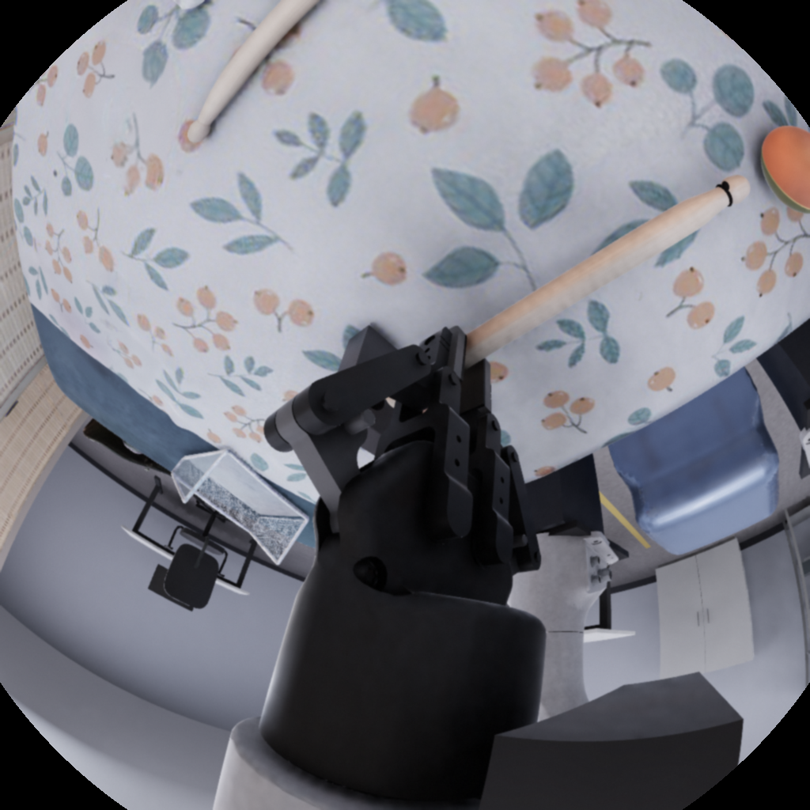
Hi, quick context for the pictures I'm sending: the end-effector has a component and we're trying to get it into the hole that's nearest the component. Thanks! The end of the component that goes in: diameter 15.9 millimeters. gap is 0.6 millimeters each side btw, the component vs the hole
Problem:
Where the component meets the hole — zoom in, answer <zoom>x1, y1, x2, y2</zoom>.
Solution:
<zoom>330, 340, 430, 440</zoom>
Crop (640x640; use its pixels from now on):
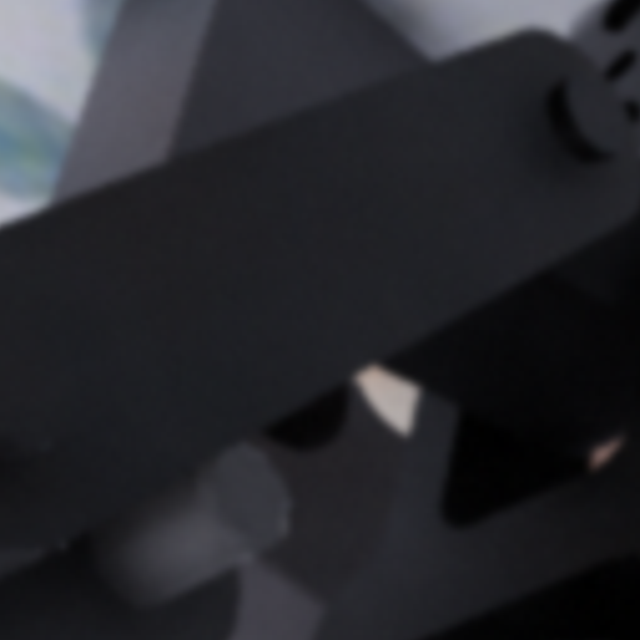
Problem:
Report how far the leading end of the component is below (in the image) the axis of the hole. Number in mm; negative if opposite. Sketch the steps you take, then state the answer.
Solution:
Leading end at [385, 382], hole at [283, 365]
Gap along the axis ≈ 13.2 mm
Pushed straight in, it lands at [286, 434]
Its miss has a component of 61.6 px toward the bottom of the picture
Scale that way ≈ 10.62 px/mm
Offset = 61.6 / 10.62 = 5.8 mm
Final answer: 5.8
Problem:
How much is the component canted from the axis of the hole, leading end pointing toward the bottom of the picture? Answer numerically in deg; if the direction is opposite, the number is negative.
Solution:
4
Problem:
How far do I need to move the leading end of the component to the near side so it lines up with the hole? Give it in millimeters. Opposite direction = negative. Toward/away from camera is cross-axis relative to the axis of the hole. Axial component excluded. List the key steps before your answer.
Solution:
Leading end at [385, 382], hole at [283, 365]
Gap along the axis ≈ 13.2 mm
Pushed straight in, it lands at [286, 434]
Its miss has a component of 29.6 px to the near side
Scale that way ≈ 6.83 px/mm
Offset = 29.6 / 6.83 = 4.3 mm
Final answer: -4.3
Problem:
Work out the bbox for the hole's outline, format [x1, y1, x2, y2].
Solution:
[215, 282, 348, 451]
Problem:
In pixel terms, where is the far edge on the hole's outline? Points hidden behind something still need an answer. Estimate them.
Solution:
[333, 339]
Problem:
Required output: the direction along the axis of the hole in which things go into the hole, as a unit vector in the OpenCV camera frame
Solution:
[-0.73, 0.36, 0.59]
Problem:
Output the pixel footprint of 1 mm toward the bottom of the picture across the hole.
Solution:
10.5
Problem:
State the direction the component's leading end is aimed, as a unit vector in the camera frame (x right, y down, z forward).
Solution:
[-0.74, 0.45, 0.49]
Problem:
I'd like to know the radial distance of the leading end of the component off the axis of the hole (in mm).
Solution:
7.2
